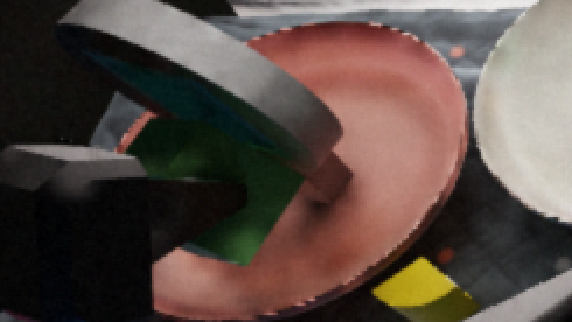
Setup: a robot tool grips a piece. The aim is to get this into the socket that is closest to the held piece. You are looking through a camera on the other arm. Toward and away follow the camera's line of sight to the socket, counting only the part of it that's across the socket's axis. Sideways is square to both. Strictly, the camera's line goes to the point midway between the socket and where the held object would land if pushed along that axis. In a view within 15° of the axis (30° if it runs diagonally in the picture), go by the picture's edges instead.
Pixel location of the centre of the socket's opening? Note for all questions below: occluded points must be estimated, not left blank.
(194, 108)
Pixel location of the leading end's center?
(230, 147)
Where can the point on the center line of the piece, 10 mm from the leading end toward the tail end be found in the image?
(218, 165)
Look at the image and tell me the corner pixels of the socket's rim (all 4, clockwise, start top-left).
(103, 61), (196, 87), (276, 150), (192, 126)
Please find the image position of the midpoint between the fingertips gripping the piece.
(206, 187)
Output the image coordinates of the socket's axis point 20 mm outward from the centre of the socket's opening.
(164, 142)
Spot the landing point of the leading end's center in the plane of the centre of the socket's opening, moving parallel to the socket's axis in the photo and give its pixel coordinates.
(240, 136)
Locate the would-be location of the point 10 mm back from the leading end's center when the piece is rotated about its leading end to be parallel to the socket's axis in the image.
(217, 164)
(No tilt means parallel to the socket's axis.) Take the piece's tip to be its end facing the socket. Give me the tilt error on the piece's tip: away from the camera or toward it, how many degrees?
Toward the camera, 2°
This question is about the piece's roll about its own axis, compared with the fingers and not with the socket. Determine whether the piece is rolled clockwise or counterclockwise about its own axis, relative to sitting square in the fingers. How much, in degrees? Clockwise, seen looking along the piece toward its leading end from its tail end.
10 deg counterclockwise
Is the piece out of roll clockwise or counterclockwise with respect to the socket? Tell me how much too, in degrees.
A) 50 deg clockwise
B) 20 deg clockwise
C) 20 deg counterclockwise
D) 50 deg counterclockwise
C
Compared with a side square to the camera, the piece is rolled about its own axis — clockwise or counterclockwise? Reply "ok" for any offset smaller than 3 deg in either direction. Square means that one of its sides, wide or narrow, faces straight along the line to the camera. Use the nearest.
Clockwise
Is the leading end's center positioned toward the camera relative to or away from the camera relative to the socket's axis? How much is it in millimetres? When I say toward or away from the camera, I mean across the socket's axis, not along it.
Hard to tell from this view: probably between 2 mm away and 22 mm away. I'd look again from closer, or from another side.
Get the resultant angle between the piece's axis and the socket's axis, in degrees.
4
